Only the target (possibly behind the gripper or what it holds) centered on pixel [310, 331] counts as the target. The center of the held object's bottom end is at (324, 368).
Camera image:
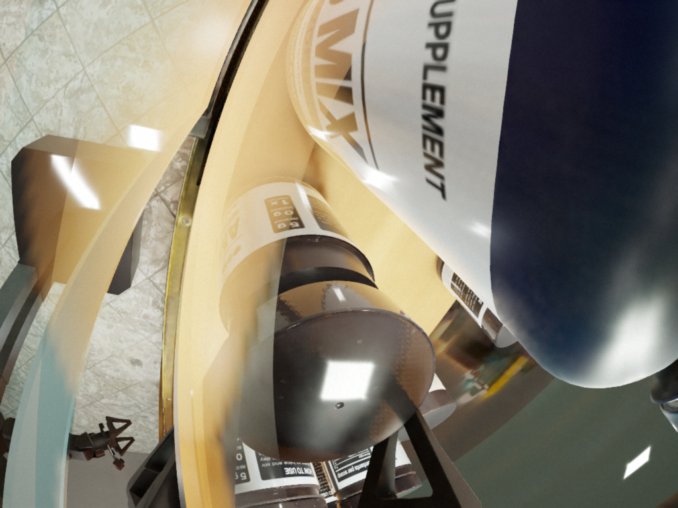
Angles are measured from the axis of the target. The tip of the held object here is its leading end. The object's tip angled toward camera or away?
away
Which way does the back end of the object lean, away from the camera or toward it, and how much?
Toward the camera, 14.7 degrees.
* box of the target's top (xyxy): [228, 266, 382, 377]
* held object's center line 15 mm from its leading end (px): (332, 390)
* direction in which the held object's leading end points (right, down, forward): [-0.29, -0.33, 0.90]
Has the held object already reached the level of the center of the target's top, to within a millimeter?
no
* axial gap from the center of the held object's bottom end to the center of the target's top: 23 mm
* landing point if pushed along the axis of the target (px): (310, 333)
